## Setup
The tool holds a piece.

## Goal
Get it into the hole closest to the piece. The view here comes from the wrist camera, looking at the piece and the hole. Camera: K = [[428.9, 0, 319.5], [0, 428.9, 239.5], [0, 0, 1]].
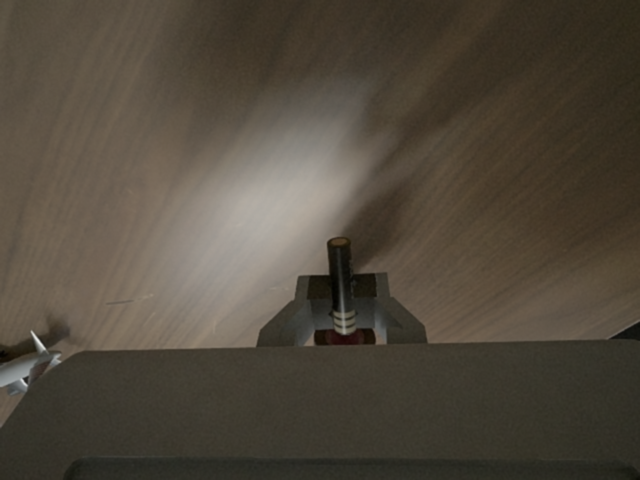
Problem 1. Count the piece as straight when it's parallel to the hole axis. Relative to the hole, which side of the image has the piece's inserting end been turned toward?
Right
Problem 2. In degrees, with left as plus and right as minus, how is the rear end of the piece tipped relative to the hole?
+7°
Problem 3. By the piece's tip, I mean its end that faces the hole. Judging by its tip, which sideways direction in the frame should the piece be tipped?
Left
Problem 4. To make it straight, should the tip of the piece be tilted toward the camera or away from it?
The tip should be tilted 10° away from the camera.
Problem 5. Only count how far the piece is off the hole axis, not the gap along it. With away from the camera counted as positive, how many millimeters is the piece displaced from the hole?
-3.6 mm
